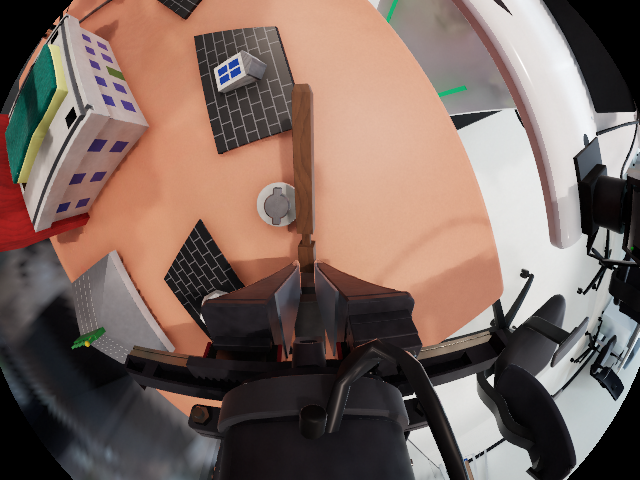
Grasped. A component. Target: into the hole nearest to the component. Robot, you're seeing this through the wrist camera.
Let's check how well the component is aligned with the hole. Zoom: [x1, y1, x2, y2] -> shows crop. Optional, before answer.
[260, 210, 360, 310]
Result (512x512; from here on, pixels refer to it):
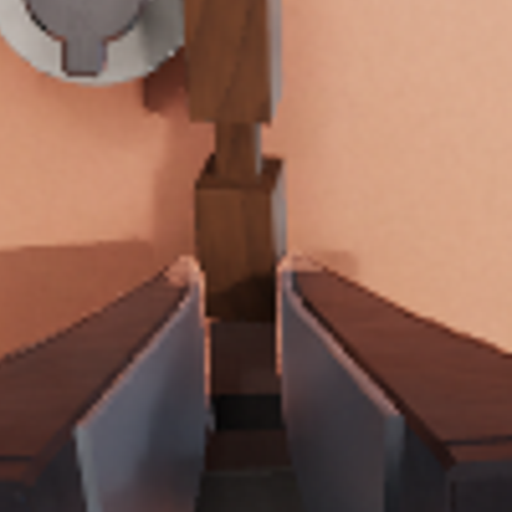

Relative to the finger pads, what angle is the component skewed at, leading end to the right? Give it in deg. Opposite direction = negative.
0

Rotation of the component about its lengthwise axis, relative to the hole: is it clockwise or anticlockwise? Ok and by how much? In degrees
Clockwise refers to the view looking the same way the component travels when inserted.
Can't tell exactly from this view: probably between 19 degrees clockwise and 14 degrees anticlockwise. A closer look or another angle would help.

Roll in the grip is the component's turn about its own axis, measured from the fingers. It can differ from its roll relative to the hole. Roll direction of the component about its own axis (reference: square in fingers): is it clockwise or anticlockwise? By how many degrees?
Unclear from this view: probably between 20 degrees clockwise and 12 degrees anticlockwise. I'd look again from closer, or from another side.

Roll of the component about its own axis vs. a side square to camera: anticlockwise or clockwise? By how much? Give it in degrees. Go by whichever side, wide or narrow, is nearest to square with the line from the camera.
Can't tell exactly from this view: probably between 35 degrees clockwise and 3 degrees clockwise. I'd look again from closer, or from another side.

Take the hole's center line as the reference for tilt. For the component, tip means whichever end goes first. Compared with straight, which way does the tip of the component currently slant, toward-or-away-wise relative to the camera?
Away from the camera

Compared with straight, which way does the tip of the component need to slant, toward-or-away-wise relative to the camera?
Toward the camera

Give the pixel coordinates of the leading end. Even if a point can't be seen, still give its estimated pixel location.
x=245, y=301

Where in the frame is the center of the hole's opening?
x=251, y=411

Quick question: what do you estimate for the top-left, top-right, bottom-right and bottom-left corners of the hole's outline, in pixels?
x=211, y=395, x=290, y=391, x=292, y=429, x=209, y=432

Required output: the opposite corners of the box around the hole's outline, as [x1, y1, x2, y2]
[209, 391, 292, 432]

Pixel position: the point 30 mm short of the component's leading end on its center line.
x=236, y=96

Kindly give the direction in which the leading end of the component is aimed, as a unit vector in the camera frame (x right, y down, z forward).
[0.01, 0.88, 0.47]

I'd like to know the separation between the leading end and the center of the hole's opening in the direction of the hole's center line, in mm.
14.8 mm

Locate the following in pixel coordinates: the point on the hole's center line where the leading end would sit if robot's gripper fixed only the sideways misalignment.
x=245, y=310

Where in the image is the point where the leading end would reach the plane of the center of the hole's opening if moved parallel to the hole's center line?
x=250, y=400

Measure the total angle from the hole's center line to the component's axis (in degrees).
13 degrees
